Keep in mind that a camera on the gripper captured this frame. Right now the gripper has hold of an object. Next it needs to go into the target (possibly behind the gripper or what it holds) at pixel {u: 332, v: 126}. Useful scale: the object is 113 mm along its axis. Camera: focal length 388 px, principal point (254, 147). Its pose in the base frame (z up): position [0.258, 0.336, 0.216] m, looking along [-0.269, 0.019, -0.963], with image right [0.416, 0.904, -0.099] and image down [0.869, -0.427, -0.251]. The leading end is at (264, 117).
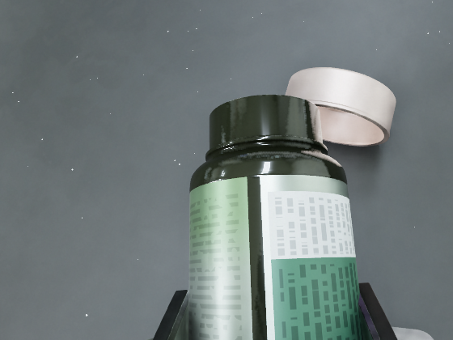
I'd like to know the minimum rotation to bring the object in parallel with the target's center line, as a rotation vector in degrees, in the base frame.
[2, 2, -19]
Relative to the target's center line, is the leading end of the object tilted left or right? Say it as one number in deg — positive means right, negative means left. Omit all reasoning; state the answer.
-18.8
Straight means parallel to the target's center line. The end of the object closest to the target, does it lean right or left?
It leans left.
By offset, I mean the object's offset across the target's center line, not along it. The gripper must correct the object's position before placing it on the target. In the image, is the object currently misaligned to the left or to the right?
To the left
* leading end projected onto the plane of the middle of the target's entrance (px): (271, 95)
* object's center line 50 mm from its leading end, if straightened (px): (230, 230)
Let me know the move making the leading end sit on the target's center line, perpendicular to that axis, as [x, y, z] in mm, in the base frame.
[19.5, 22.3, -23.1]
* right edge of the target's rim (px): (382, 140)
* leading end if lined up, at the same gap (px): (326, 147)
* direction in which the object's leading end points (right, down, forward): [-0.04, -0.95, 0.30]
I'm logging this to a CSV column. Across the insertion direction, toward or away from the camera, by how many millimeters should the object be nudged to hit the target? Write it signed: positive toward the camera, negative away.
-21.0
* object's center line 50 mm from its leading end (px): (270, 234)
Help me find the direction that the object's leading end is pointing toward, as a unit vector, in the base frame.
[-0.93, 0.38, -0.04]
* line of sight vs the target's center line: 71.7 degrees
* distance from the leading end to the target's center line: 37.6 mm
